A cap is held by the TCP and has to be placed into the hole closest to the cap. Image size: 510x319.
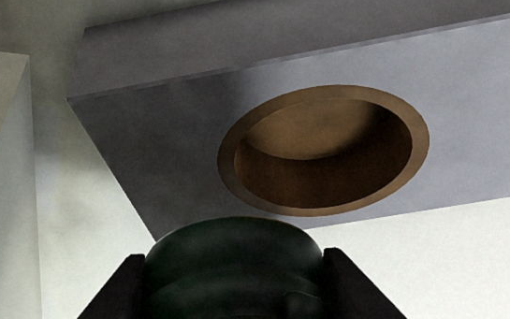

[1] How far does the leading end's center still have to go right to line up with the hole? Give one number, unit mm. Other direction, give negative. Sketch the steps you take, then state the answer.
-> Leading end at [233, 263], hole at [322, 158]
Gap along the axis ≈ 14.3 mm
Pushed straight in, it lands at [231, 198]
Its miss has a component of 95.6 px left
Scale that way ≈ 4.81 px/mm
Offset = 95.6 / 4.81 = 19.9 mm
So: 19.9
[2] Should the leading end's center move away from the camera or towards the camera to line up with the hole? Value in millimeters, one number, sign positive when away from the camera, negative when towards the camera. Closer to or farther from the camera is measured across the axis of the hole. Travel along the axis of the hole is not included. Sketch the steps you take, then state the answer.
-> Leading end at [233, 263], hole at [322, 158]
Gap along the axis ≈ 14.3 mm
Pushed straight in, it lands at [231, 198]
Its miss has a component of 29.5 px away from the camera
Scale that way ≈ 2.83 px/mm
Offset = 29.5 / 2.83 = 10.4 mm
So: -10.4
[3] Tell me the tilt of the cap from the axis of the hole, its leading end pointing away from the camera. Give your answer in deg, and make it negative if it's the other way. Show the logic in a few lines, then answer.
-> If it were straight, the cap would be seen about 63° from end-on
It's seen about 63° from end-on
Its tail end leans 63 - 63 = 0°
So: 0
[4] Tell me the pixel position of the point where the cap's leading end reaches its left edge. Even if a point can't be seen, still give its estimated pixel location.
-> [145, 273]
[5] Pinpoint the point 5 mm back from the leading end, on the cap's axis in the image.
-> [234, 289]
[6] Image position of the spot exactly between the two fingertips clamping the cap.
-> [235, 276]
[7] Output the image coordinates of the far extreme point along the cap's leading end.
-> [242, 303]
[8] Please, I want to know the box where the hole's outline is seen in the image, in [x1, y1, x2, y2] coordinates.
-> [234, 98, 412, 208]
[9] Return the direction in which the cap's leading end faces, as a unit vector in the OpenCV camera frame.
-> [-0.05, -0.62, 0.78]
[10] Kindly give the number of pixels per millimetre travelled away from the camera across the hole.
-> 3.0
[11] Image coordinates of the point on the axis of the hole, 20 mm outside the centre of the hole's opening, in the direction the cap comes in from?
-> [342, 255]
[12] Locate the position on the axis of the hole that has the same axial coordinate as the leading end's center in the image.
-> [336, 224]
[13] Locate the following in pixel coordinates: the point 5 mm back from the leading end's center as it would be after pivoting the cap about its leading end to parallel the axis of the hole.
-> [234, 289]
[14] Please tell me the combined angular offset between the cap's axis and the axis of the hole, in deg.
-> 1 degree
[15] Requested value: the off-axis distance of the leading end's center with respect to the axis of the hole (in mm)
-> 22.4 mm
